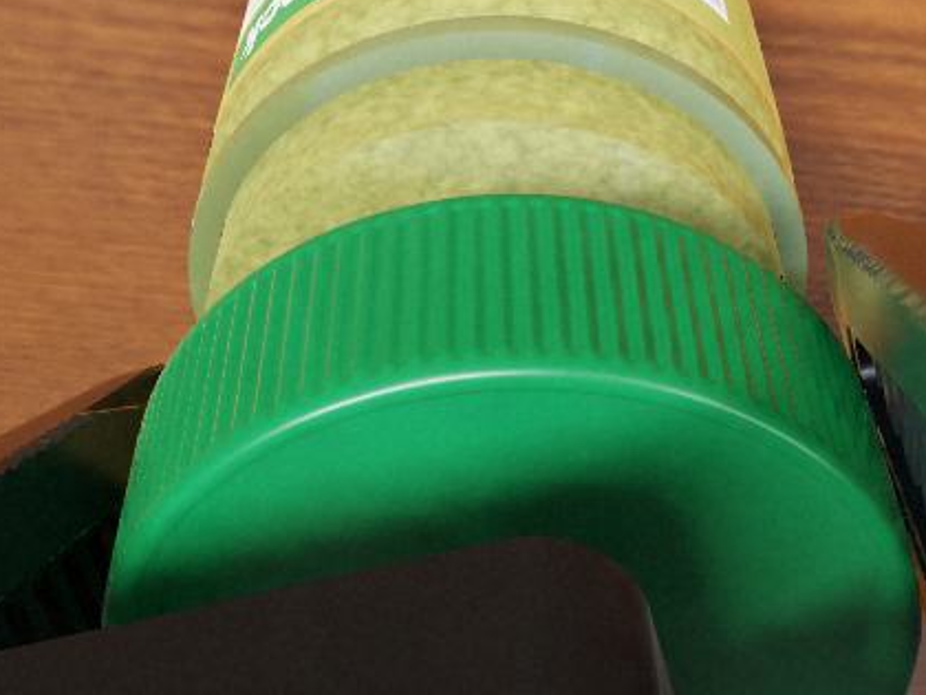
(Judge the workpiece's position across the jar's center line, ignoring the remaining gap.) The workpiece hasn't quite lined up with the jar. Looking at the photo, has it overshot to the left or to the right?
It has overshot to the right.
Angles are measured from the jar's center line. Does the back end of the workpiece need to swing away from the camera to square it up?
Yes
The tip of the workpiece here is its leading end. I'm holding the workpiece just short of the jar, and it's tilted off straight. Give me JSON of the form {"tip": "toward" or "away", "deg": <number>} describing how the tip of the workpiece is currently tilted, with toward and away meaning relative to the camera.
{"tip": "away", "deg": 2.7}
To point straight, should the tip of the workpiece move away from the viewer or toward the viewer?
toward
